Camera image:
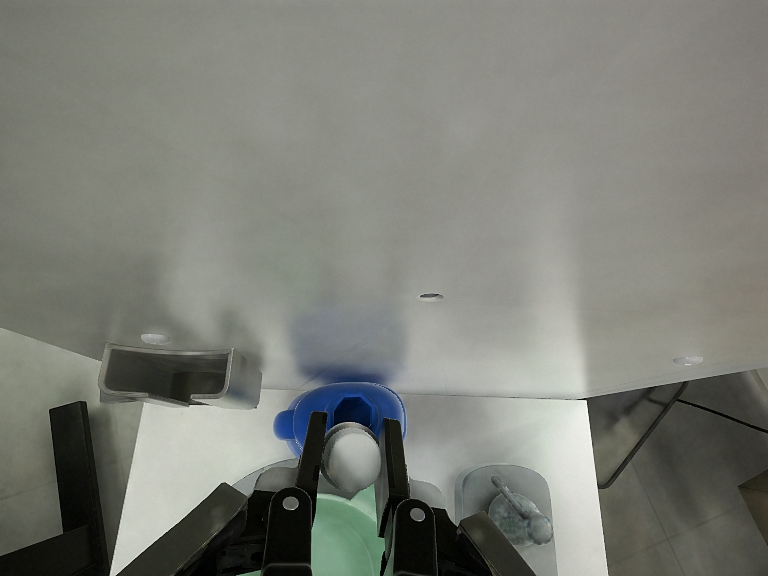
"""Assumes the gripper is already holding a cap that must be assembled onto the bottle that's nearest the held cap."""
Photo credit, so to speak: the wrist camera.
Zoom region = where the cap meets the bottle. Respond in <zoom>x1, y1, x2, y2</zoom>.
<zoom>240, 340, 450, 550</zoom>
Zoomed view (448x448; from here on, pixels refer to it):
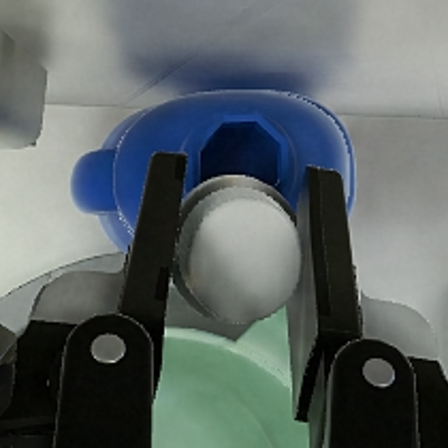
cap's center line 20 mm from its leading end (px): [241, 255]
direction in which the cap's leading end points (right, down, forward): [-0.16, 0.27, 0.95]
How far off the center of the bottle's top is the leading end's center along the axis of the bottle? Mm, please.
Hard to tell from nearly end-on: about 0 to 19 mm. A look from the side would settle it.
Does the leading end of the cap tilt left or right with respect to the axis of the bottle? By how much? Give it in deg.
left, 3.5°
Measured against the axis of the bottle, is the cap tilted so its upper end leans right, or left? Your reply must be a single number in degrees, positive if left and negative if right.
-3.5
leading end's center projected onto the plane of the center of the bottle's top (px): [231, 244]
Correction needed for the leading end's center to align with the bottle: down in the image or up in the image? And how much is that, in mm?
up, 15 mm
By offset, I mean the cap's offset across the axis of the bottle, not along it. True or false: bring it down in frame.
False
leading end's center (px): [232, 245]
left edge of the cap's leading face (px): [163, 245]
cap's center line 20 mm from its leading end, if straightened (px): [234, 248]
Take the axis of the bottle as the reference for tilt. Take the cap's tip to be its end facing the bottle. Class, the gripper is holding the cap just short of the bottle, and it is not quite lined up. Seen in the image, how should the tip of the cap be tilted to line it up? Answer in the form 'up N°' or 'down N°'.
down 3.3°
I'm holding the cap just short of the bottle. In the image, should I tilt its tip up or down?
Down
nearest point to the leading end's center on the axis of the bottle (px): [241, 163]
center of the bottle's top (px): [241, 164]
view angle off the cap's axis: 6.8°
